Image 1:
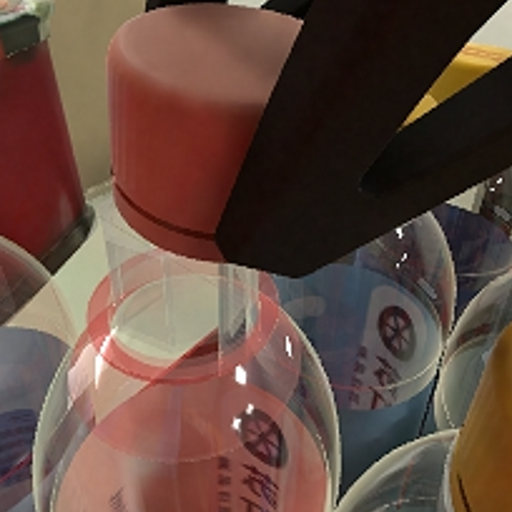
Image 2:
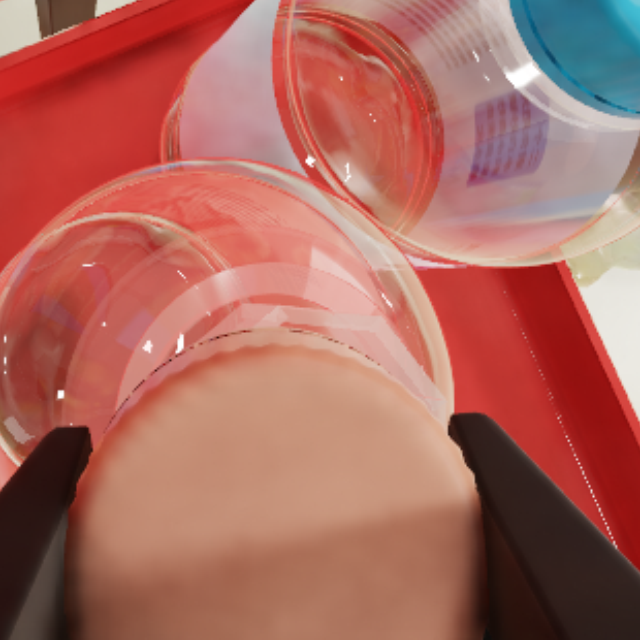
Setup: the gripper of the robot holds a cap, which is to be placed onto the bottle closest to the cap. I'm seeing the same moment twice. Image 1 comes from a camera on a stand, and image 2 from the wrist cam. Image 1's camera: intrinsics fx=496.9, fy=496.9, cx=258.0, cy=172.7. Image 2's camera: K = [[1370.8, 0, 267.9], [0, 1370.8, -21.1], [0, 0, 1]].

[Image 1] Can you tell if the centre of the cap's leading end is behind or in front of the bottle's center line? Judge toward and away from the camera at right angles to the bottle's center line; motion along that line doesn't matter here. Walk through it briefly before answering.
Image 1: leading end at (223, 182), bottle at (179, 208)
Image 2: leading end at (269, 516), bottle at (318, 445)
Let g be the gap along the axis, d the offset away from image 1's camera, and s the offset to the right in image 1
s ≈ 6.3 mm
In image 1 it looks 3.1 mm out along the axis: 0.84 g + 0.54 d - 0.03 s = 3.1
In image 2 it looks -1.5 mm out along the axis: 0.26 g + 0.96 d + 0.07 s = -1.5
Solving: g = 6.3 mm, d = -3.7 mm
=> In front
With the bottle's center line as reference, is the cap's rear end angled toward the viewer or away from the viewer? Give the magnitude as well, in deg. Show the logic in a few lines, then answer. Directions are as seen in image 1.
If it were straight, the cap would be seen about 60° from end-on
It's seen about 51° from end-on
Its rear end leans 60 - 51 = 9° toward the viewer, so its leading end points away from the viewer
=> Toward, 9 deg
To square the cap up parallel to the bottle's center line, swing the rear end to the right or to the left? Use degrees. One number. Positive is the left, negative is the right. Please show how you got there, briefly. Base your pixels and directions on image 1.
Leading end at (223, 182)
20 mm back along its center line: (237, 47)
If it were straight, that would be at (222, 38)
The difference has a component of 12.9 px to the right
At about 8.53 px/mm, that's 12.9 / 8.53 = 1.5 mm
Its rear end leans asin(1.5 / 20) = 4° that way, so its leading end points to the left
=> 4
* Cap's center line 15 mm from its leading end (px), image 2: (276, 555)
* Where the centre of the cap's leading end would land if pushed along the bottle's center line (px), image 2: (254, 505)
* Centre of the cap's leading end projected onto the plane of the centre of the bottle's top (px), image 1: (223, 220)
